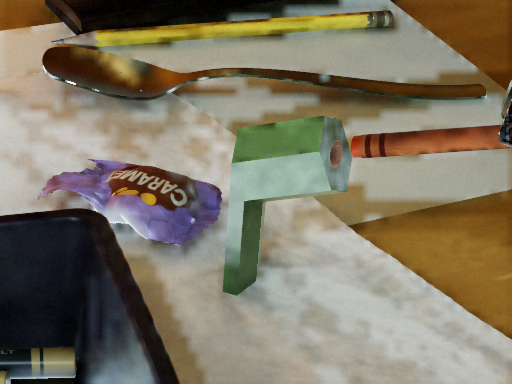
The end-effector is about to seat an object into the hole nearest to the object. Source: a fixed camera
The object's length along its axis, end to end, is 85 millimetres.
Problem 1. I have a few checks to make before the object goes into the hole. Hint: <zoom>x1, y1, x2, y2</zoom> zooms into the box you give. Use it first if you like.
<zoom>280, 80, 500, 300</zoom>
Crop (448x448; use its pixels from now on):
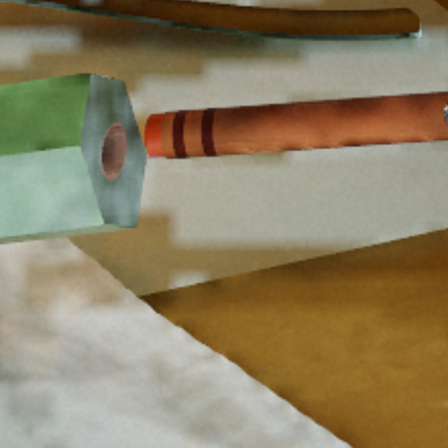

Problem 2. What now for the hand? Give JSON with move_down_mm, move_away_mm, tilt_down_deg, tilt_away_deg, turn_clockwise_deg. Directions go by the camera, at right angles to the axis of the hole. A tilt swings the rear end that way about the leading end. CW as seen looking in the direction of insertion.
{"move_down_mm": 1.7, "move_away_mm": -0.3, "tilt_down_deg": -3, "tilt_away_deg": -12, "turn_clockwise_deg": 0}
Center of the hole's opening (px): [114, 151]
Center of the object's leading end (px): [148, 136]
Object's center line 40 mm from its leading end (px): [382, 119]
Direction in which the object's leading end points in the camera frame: [-0.97, 0.06, 0.24]
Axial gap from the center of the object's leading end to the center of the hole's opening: 6.6 mm
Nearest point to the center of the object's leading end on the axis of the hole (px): [149, 146]
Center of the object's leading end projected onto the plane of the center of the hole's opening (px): [113, 141]
